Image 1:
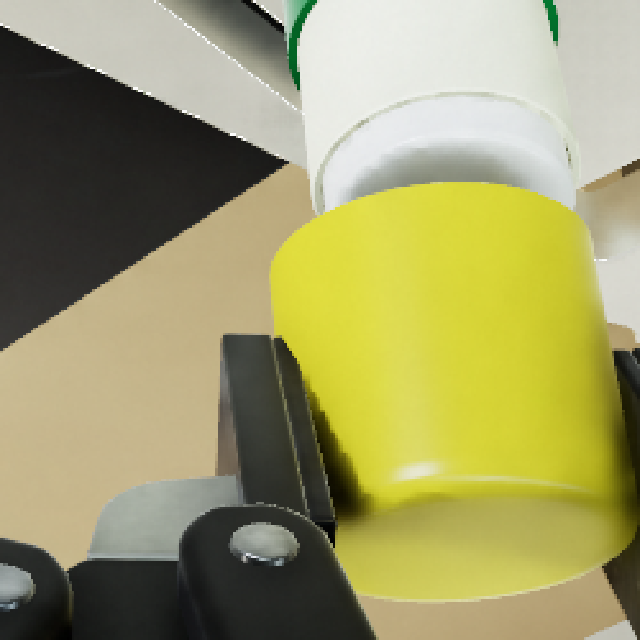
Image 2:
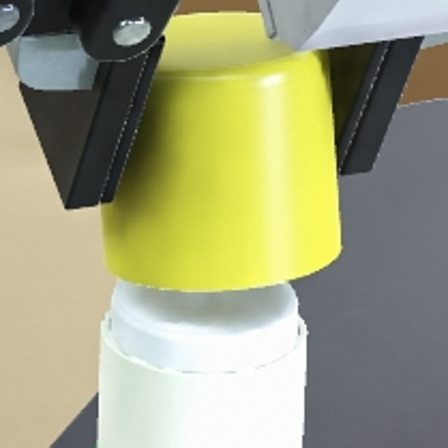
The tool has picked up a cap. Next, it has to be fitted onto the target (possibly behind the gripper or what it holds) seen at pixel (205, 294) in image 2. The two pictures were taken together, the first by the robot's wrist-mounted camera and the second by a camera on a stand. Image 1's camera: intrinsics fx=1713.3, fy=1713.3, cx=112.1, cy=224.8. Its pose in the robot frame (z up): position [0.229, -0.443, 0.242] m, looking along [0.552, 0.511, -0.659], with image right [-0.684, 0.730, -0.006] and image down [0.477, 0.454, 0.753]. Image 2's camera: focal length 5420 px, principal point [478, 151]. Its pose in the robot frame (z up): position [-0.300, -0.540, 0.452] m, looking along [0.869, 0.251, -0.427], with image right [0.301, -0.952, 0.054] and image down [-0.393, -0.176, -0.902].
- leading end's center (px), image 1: [428, 264]
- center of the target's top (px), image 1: [451, 221]
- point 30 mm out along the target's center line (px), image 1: [493, 477]
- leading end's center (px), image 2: [222, 255]
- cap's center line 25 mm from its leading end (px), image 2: [211, 73]
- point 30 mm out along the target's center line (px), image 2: [212, 87]
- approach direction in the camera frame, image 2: [-0.05, 0.90, 0.43]
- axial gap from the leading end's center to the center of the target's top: 4.9 mm
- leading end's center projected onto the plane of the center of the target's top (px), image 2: [221, 288]
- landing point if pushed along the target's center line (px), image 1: [423, 227]
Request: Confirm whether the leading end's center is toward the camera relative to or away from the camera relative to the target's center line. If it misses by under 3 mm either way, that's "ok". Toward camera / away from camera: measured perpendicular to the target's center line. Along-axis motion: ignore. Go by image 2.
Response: ok
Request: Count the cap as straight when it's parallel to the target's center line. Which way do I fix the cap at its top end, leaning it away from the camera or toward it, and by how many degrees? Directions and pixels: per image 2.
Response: Toward the camera, 9°
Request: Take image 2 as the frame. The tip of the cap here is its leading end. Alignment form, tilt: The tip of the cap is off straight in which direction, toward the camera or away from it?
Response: The tip is off straight by 9° toward the camera.
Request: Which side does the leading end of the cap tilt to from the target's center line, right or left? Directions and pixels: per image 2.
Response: right
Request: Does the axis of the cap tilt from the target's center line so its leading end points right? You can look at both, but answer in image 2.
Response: yes
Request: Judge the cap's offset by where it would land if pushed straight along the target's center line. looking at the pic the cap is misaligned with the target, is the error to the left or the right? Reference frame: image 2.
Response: to the right
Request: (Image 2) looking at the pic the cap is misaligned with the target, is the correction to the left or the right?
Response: to the left
